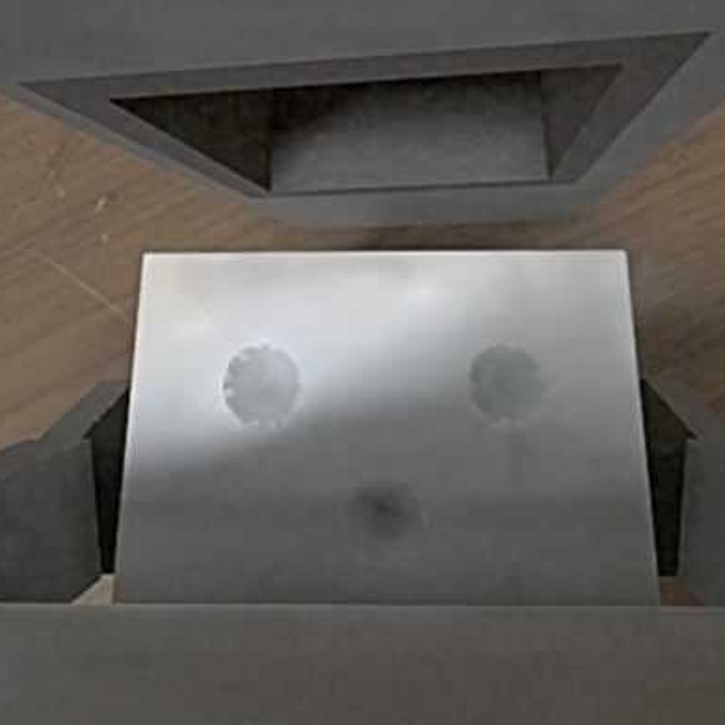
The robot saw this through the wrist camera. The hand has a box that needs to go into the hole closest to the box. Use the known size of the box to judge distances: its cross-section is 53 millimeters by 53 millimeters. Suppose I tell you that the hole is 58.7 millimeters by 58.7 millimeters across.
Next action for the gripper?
Twist the box 6° counterclockwise, as seen from its back end. Then slide it straight in.
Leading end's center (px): (388, 267)
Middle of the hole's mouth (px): (386, 149)
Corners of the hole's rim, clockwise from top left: (105, 99), (624, 63), (548, 179), (270, 192)
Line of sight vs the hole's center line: 75°
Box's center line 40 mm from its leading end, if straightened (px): (394, 559)
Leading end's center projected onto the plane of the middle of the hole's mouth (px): (386, 150)
